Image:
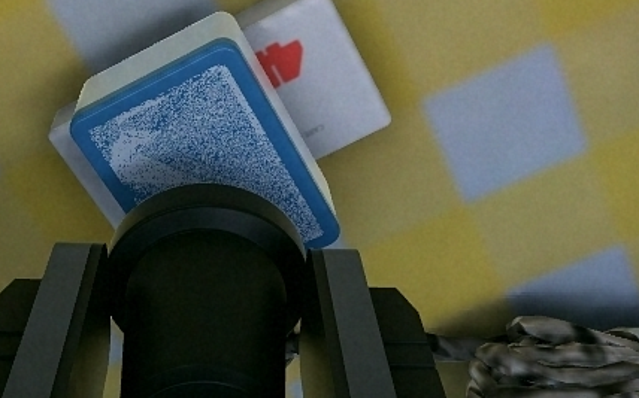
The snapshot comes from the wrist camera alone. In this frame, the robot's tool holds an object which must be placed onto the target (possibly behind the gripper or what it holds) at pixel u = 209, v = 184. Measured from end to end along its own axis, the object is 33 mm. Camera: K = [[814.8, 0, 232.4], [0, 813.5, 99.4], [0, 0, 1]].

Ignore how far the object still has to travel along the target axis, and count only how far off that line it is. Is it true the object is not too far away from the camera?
No

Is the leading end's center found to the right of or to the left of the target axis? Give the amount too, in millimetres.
Left, 0.6 mm

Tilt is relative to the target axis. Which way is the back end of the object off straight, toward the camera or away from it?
Away from the camera, by 2°.

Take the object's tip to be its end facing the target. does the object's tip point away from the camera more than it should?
no

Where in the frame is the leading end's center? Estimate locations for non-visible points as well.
[206, 263]

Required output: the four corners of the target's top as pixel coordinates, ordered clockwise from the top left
[59, 125], [231, 36], [347, 239], [191, 310]

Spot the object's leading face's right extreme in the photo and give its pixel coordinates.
[305, 263]

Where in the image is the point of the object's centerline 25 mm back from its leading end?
[202, 384]

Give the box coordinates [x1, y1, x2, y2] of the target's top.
[59, 36, 347, 310]

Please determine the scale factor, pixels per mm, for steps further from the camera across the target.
5.1

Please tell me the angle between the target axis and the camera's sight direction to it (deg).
30°

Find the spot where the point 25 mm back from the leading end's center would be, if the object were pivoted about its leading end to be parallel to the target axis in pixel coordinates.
[207, 378]

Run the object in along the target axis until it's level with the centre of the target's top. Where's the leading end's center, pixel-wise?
[206, 217]
